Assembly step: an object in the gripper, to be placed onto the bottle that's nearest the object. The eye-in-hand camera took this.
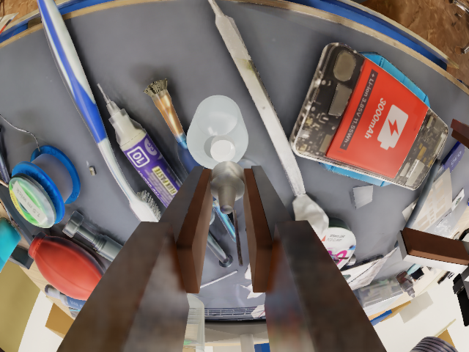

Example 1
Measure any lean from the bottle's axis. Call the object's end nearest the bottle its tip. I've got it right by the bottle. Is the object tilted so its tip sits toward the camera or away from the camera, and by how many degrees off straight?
Tip toward the camera, 2°

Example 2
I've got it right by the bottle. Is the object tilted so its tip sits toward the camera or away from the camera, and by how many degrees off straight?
Tip toward the camera, 2°

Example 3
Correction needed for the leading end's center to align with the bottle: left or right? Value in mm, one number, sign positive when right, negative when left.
-1

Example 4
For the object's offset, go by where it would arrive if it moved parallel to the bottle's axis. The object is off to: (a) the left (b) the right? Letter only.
b

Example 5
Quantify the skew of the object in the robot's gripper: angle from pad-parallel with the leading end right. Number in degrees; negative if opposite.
1

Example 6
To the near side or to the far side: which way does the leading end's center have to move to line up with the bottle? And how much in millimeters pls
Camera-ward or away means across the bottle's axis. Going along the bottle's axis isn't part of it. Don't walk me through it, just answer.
9 mm to the near side

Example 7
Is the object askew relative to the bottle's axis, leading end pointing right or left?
right
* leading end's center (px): (228, 174)
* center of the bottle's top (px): (223, 151)
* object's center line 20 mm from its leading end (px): (226, 210)
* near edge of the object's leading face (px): (227, 160)
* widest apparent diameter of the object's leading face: 33 px
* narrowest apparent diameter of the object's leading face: 27 px
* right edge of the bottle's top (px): (235, 150)
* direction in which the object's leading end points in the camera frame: [0.01, -0.57, 0.82]
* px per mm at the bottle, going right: 2.6
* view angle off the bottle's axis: 25 degrees
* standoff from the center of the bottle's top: 3 mm
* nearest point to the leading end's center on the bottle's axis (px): (223, 154)
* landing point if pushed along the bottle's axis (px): (227, 171)
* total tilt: 5 degrees
